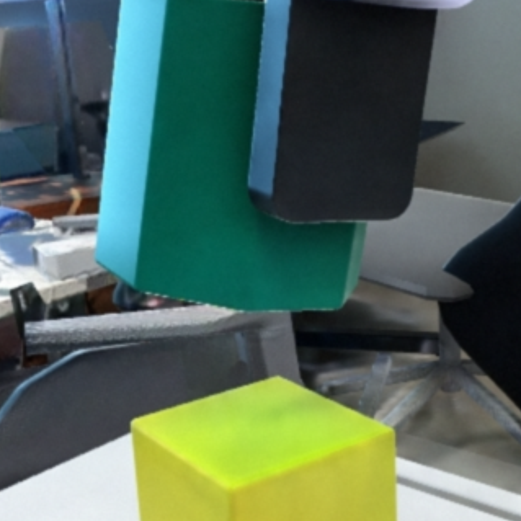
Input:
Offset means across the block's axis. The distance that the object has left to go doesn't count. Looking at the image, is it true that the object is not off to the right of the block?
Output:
Yes
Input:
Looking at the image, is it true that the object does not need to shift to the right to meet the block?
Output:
No
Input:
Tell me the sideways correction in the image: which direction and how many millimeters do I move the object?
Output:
Right, 3.0 mm
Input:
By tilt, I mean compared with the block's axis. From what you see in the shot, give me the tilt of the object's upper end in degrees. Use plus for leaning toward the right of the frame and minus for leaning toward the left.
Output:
11°
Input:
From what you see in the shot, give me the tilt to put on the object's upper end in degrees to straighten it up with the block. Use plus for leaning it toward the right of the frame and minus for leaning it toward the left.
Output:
-11°
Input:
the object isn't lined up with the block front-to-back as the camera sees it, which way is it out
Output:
back, away from the camera
